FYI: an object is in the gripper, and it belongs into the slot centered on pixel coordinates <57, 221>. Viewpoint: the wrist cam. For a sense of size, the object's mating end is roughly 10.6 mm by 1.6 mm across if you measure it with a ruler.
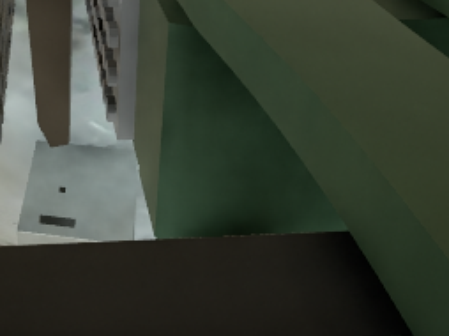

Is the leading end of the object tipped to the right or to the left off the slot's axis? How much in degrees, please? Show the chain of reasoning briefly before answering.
Leading end at [54, 146]
50 mm back along its center line: [49, 23]
If it were straight, that would be at [48, 25]
The difference has a component of 0.4 px to the right
At about 3.84 px/mm, that's 0.4 / 3.84 = 0.1 mm
Its back end leans asin(0.1 / 50) = 0° that way
Answer: 0 degrees
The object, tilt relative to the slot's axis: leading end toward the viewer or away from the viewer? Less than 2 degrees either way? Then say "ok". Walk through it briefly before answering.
Leading end at [54, 146]
50 mm back along its center line: [49, 23]
If it were straight, that would be at [48, 25]
The difference has a component of 2.1 px away from the viewer
At about 2.46 px/mm, that's 2.1 / 2.46 = 0.9 mm
Its back end leans asin(0.9 / 50) = 1° that way, so its leading end points toward the viewer
Answer: ok
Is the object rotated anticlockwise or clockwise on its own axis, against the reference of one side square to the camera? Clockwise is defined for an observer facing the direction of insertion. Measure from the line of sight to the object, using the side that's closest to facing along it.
Clockwise
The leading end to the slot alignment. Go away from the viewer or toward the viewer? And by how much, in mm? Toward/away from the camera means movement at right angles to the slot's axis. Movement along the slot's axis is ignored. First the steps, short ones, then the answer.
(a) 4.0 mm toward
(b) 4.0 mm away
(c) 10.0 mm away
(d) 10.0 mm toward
Leading end at [54, 146], slot at [57, 221]
Gap along the axis ≈ 27.0 mm
Pushed straight in, it lands at [56, 195]
Its miss has a component of 26.1 px away from the viewer
Scale that way ≈ 2.61 px/mm
Offset = 26.1 / 2.61 = 10.0 mm
Answer: d
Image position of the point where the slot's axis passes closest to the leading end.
[55, 173]
